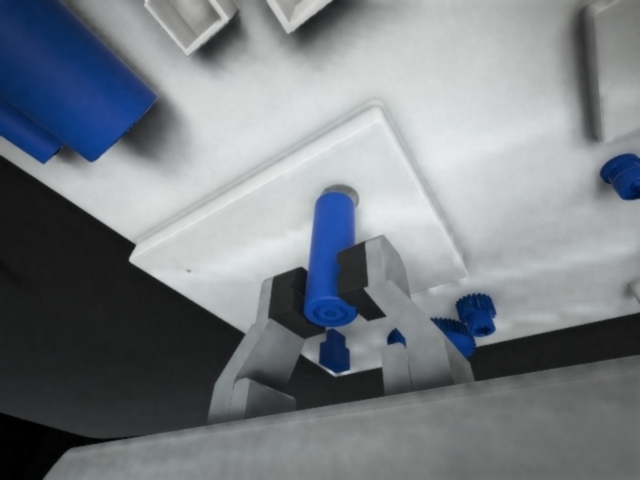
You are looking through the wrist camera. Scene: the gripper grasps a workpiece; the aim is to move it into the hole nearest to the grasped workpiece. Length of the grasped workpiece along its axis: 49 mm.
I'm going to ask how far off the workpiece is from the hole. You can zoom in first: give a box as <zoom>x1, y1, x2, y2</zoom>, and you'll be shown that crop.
<zoom>190, 110, 450, 370</zoom>
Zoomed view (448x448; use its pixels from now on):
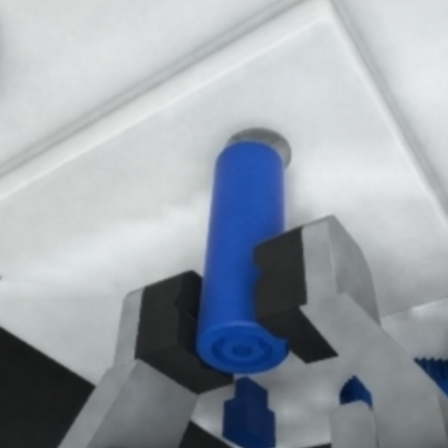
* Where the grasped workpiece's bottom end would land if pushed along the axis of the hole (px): (249, 142)
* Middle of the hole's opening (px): (257, 155)
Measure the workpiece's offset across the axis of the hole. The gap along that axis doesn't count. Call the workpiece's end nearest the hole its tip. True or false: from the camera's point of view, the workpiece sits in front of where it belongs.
True
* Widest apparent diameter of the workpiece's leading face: 69 px
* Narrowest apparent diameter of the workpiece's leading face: 53 px
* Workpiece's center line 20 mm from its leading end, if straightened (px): (248, 231)
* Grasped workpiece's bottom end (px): (249, 168)
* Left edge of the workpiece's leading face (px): (214, 167)
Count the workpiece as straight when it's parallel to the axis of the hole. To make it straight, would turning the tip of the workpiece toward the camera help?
Yes
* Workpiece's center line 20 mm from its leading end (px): (246, 229)
